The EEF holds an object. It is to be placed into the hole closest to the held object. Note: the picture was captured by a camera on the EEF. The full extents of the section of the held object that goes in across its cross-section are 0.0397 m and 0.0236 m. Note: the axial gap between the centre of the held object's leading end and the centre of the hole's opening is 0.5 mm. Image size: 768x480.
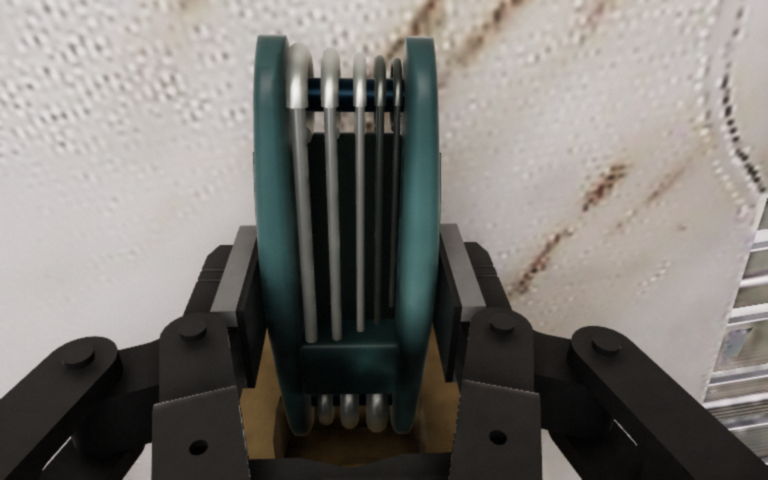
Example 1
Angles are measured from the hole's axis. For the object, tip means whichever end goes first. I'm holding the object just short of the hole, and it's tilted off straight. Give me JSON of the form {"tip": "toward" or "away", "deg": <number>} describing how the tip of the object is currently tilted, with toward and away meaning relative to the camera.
{"tip": "toward", "deg": 4}
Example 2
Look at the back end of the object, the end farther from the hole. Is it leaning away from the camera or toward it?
Away
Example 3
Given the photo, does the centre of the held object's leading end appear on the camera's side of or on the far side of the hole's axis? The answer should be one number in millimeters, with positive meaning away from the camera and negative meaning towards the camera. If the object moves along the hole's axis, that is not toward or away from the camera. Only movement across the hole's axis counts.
-0.3
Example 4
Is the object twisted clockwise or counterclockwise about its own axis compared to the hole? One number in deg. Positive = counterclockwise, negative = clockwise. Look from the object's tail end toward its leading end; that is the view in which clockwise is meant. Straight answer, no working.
-2
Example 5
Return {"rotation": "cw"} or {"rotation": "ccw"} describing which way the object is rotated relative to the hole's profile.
{"rotation": "cw"}
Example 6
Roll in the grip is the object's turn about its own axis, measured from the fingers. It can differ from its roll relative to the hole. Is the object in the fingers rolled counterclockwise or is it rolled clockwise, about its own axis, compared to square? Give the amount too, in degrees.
1 degree clockwise
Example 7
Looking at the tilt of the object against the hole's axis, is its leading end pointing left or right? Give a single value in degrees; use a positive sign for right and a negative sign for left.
-1
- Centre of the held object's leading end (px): (352, 419)
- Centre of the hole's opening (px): (350, 420)
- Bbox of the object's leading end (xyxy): [293, 404, 410, 436]
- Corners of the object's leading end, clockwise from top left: (297, 406), (407, 404), (410, 434), (293, 436)
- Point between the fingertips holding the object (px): (349, 264)
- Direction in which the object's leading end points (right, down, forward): [-0.02, 0.85, 0.52]
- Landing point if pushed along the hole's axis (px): (352, 420)
